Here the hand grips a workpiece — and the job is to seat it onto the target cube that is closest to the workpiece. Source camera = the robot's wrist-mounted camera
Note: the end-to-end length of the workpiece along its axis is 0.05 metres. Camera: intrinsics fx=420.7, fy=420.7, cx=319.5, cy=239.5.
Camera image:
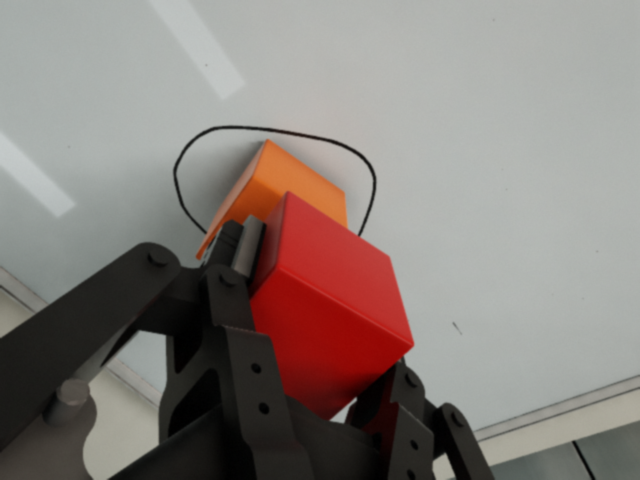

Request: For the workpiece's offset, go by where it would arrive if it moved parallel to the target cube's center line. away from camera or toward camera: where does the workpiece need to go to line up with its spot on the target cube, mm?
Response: away from camera, 4.2 mm
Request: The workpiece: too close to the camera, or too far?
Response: Too close
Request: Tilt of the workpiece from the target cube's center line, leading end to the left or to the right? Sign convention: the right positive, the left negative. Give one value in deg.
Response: -1
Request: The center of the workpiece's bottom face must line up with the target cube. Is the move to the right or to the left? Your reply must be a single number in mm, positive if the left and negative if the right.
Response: 15.1
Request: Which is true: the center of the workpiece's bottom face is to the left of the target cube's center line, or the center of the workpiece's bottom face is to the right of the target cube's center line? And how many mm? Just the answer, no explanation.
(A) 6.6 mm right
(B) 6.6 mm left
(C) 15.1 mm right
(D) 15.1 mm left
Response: C
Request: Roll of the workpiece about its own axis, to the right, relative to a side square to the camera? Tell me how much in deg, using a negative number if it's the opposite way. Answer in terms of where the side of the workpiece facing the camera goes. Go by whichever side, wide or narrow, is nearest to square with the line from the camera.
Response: 33
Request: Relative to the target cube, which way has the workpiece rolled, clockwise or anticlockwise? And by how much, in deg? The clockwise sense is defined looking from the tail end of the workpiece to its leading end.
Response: 0°
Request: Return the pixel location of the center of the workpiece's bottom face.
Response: (304, 267)
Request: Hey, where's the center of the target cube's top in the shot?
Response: (270, 249)
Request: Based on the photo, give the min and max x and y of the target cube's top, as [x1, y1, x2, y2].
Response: [194, 176, 350, 310]
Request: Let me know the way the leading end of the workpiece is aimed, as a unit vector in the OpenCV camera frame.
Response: [-0.01, -0.50, 0.86]
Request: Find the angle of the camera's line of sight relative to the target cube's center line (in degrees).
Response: 34°
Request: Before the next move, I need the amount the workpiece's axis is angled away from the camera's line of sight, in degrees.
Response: 34°
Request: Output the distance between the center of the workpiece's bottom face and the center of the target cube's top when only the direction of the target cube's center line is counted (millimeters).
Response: 15.7 mm
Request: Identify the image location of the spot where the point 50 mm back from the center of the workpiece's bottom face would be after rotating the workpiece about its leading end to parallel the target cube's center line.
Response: (296, 362)
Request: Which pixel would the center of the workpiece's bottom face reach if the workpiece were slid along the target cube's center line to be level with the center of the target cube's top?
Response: (306, 246)
